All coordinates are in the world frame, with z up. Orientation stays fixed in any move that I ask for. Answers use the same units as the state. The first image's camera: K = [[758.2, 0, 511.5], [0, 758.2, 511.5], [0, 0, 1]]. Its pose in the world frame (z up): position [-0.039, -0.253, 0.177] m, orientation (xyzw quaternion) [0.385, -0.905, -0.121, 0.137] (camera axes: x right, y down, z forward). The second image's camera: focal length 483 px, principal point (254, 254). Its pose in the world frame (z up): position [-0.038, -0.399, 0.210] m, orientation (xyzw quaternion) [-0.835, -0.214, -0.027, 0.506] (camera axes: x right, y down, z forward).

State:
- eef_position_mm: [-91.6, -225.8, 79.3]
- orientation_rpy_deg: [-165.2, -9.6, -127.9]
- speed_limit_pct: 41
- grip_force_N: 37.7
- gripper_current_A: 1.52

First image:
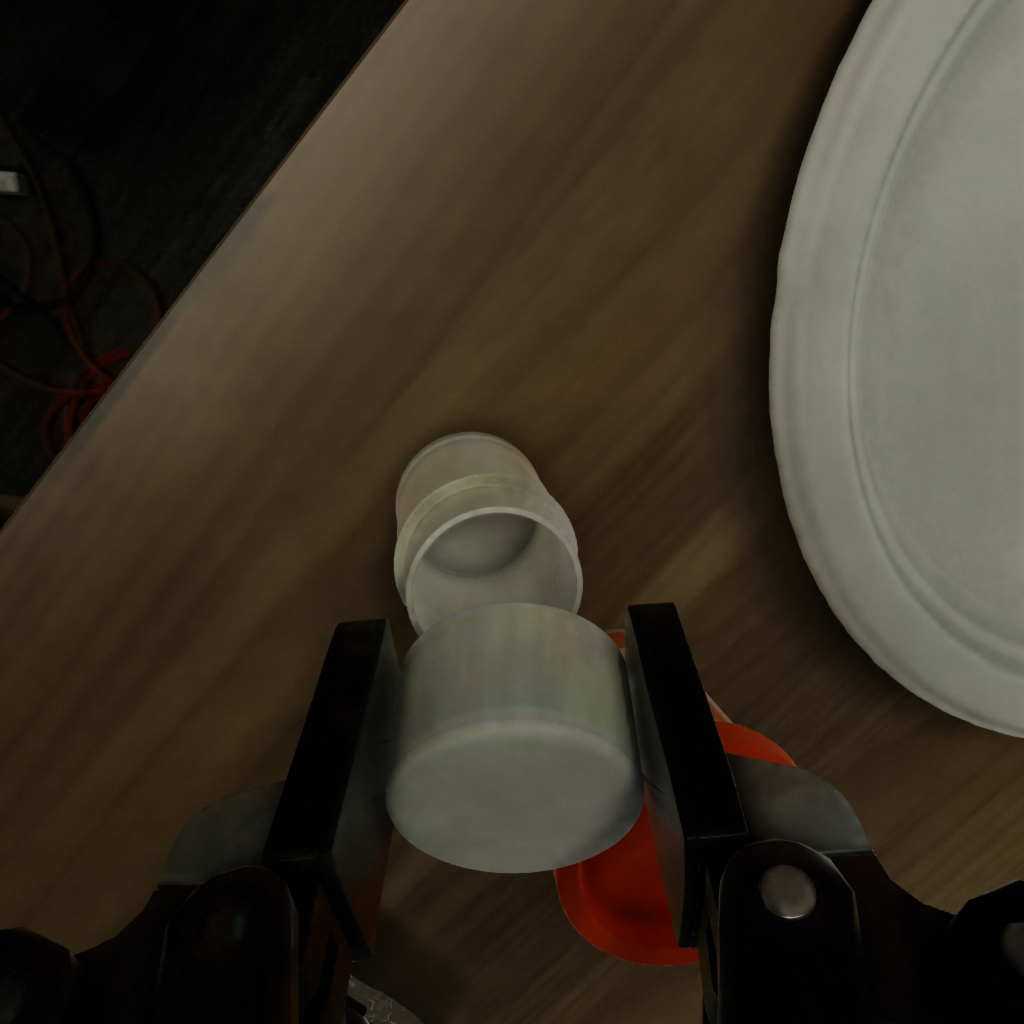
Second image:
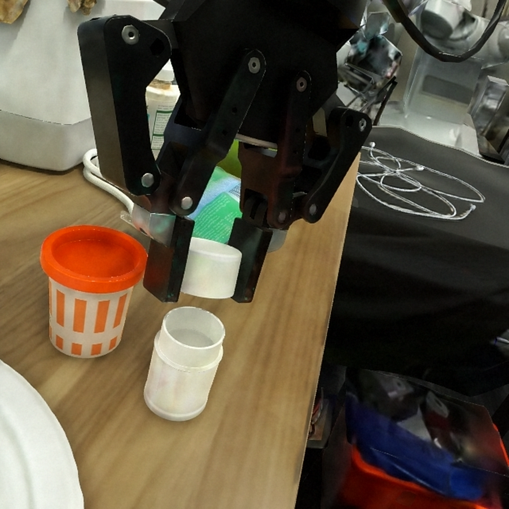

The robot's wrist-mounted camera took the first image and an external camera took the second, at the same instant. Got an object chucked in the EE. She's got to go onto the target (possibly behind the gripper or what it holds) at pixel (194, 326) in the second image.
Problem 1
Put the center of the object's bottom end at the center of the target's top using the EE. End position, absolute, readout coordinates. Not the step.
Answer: [-87.6, -229.7, 60.3]
